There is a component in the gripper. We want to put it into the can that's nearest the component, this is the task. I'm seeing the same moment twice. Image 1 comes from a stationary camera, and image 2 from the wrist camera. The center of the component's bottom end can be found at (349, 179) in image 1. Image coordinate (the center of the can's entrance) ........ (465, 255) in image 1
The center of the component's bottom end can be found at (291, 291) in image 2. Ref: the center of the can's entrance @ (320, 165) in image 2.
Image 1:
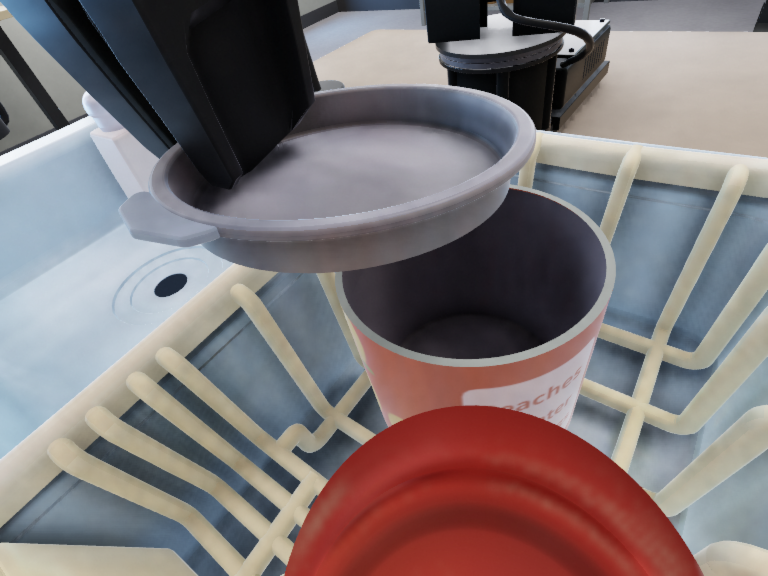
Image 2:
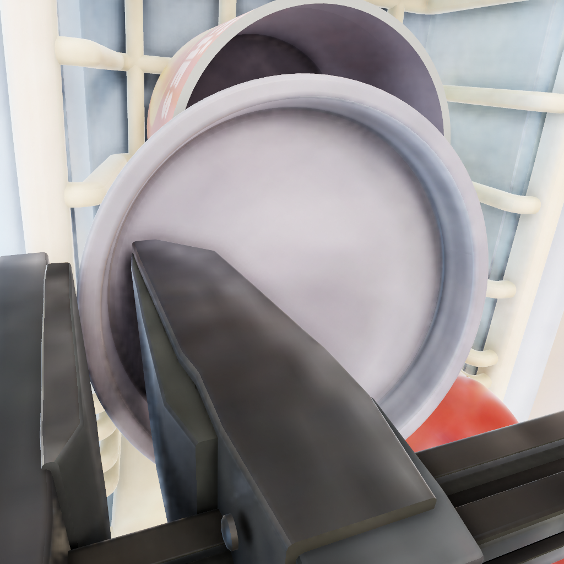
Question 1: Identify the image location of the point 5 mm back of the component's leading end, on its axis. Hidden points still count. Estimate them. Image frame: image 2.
(302, 300)
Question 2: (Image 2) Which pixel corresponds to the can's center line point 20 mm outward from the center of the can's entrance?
(365, 184)
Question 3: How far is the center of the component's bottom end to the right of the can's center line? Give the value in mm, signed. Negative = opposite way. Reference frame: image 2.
-16.2
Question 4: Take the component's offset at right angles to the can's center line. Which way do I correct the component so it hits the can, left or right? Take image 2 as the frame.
right
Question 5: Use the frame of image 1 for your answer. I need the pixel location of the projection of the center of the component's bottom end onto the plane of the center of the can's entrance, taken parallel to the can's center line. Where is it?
(375, 280)
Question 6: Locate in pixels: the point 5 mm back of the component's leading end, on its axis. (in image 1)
(344, 153)
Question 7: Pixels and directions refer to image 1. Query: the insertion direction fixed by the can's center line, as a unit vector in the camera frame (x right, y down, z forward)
[0.17, 0.70, 0.69]
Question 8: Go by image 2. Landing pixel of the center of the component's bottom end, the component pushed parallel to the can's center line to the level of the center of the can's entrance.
(248, 242)
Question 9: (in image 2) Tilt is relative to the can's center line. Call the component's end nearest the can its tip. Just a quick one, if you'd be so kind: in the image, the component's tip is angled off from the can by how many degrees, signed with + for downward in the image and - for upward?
+7°
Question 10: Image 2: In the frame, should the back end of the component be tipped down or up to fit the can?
down
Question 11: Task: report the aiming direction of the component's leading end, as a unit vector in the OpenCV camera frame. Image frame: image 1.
[0.10, 0.77, 0.63]
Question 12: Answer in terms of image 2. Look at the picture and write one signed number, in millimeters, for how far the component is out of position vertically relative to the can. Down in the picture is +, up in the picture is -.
+15.2 mm
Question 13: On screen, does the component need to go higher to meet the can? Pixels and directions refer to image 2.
Yes
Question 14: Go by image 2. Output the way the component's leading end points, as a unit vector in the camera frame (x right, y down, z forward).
[-0.33, -0.26, 0.91]
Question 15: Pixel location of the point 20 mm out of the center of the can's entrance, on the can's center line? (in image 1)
(462, 180)
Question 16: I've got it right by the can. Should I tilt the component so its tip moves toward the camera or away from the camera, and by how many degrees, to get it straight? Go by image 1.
Tip away from the camera, 5°
